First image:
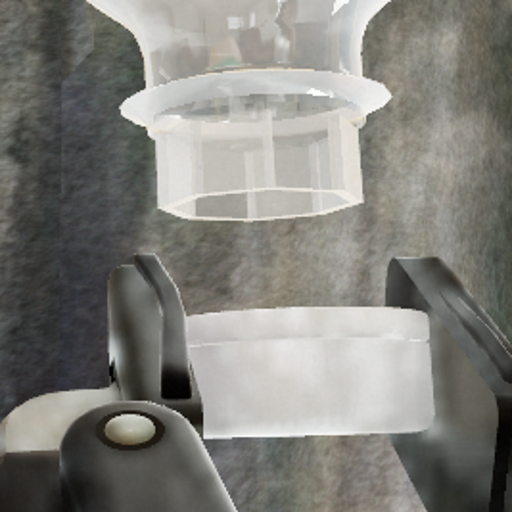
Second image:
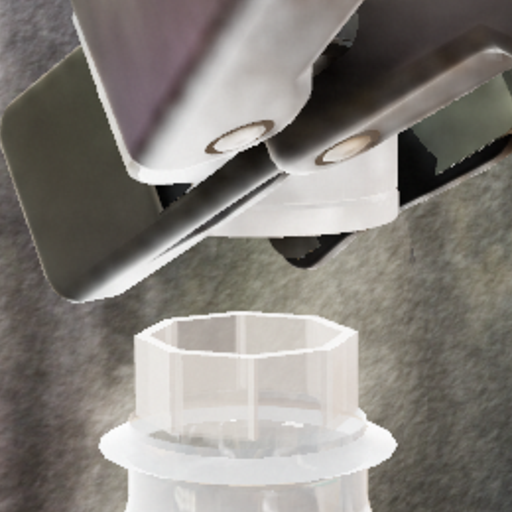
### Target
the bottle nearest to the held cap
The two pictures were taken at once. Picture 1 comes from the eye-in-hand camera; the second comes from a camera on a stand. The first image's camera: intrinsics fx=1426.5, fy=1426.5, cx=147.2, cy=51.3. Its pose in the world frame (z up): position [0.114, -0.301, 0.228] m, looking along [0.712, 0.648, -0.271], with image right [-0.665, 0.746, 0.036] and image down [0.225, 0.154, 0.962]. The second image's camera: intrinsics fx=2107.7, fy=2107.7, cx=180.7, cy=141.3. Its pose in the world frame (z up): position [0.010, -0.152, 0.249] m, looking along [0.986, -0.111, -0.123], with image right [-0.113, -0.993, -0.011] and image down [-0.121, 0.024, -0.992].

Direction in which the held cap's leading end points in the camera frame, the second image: [0.01, 0.99, 0.11]
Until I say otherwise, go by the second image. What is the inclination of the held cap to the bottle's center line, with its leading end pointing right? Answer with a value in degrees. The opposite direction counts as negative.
0
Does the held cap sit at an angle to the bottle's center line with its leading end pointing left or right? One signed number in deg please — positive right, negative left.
0
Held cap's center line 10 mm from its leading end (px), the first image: [299, 413]
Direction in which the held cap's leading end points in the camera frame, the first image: [-0.03, -0.96, 0.27]
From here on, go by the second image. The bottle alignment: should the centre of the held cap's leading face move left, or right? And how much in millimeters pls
Left, 1.3 mm
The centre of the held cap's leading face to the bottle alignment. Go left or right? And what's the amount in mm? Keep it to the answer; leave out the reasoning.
Left, 1.3 mm
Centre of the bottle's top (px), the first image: [261, 205]
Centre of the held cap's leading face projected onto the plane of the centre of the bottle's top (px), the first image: [287, 199]
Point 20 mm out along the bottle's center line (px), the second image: [244, 144]
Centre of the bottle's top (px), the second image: [245, 333]
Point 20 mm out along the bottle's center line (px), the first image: [272, 385]
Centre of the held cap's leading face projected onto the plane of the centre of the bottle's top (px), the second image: [258, 342]
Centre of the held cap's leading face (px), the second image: [257, 215]
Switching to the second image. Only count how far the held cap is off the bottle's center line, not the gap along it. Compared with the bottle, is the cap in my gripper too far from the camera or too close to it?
It's too close to the camera.
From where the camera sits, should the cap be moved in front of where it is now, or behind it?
behind
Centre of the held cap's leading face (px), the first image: [294, 319]
